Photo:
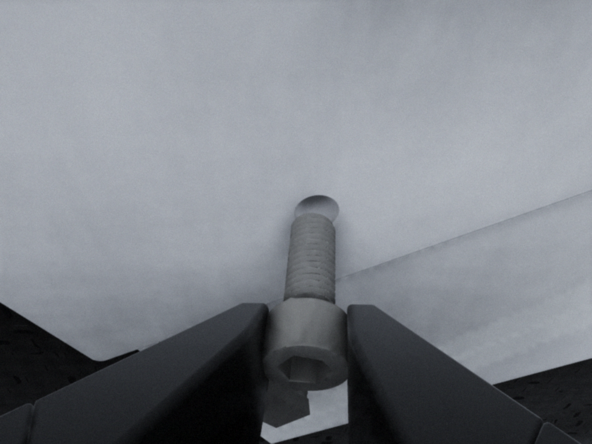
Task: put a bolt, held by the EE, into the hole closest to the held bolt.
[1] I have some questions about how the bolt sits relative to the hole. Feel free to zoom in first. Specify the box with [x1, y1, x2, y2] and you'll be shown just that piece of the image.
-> [210, 144, 510, 444]
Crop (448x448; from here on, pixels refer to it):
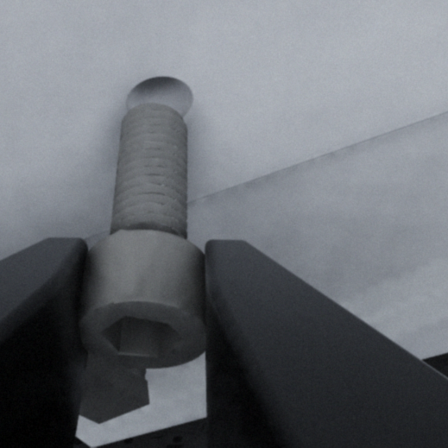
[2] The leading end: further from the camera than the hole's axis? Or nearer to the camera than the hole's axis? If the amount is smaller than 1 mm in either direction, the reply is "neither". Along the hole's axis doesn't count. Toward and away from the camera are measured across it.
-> nearer
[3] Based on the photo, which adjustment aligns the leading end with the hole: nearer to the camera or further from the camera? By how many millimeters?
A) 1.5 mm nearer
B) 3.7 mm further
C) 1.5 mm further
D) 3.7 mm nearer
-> B
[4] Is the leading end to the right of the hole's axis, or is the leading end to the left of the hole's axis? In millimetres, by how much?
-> 1.2 mm left
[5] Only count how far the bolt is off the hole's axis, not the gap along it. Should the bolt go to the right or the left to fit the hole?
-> It should go to the right.
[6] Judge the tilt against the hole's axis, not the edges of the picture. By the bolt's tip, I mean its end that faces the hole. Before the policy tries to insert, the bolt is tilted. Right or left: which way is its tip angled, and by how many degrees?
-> Right, 8 degrees
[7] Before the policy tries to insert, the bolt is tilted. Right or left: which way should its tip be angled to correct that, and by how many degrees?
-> Left, 8 degrees
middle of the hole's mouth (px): (159, 103)
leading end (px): (154, 127)
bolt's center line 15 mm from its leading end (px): (149, 224)
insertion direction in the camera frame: [-0.08, -0.69, 0.72]
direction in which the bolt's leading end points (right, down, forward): [0.07, -0.69, 0.72]
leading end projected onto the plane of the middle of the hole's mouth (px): (147, 84)
